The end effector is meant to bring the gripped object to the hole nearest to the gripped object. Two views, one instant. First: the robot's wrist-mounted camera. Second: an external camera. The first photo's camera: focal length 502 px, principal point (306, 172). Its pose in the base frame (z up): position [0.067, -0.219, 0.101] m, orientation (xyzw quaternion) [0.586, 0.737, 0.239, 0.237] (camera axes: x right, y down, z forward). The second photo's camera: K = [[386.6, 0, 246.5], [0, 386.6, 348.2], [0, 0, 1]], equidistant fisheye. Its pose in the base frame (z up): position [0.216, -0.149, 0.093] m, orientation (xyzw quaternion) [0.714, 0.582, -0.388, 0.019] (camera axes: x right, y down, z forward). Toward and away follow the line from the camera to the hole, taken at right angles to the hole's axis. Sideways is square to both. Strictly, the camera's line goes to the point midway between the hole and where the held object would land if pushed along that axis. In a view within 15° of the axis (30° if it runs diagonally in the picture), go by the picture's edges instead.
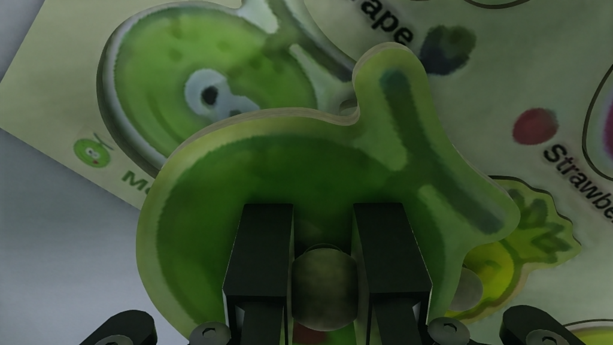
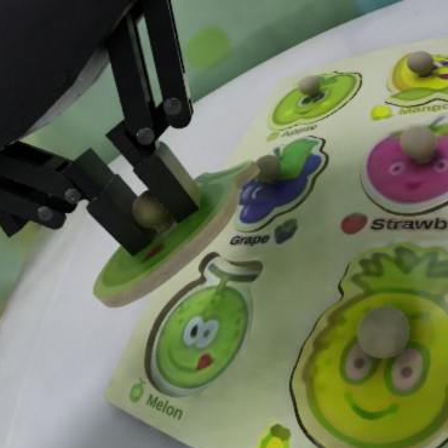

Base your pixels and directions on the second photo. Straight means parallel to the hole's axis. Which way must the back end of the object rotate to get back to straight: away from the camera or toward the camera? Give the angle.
Toward the camera, 9°

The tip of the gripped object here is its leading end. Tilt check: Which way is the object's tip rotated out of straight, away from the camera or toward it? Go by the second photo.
The tip is rotated 9° toward the camera.

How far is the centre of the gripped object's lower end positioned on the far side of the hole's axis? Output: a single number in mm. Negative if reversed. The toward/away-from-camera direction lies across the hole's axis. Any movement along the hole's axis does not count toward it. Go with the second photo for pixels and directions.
-11.4

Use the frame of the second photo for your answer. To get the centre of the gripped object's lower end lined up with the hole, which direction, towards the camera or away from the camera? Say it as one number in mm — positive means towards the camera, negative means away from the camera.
-11.4

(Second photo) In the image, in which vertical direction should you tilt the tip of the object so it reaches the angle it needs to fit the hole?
Up

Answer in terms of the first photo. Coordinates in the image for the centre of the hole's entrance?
(233, 101)

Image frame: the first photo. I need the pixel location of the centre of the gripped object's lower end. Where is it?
(323, 229)

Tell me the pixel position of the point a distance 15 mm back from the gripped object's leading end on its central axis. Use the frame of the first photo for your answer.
(327, 289)

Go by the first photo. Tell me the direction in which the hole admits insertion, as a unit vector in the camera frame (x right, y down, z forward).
[0.07, -0.63, 0.77]

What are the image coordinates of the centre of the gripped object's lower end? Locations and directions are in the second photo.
(177, 229)

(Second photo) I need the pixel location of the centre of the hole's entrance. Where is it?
(199, 316)

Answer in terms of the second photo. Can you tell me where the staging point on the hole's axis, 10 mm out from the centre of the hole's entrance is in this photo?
(181, 303)

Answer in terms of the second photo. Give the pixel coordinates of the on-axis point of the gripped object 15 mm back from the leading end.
(145, 192)

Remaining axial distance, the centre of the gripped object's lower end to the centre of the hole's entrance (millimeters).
35.4 mm

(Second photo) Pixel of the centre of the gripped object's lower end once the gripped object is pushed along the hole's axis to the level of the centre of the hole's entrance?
(245, 289)

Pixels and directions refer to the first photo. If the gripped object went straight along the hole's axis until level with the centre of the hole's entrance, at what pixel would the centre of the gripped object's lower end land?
(330, 113)

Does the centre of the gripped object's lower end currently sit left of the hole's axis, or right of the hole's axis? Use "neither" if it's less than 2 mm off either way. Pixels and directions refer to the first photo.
Right

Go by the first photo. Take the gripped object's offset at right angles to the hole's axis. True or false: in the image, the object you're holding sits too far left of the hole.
False
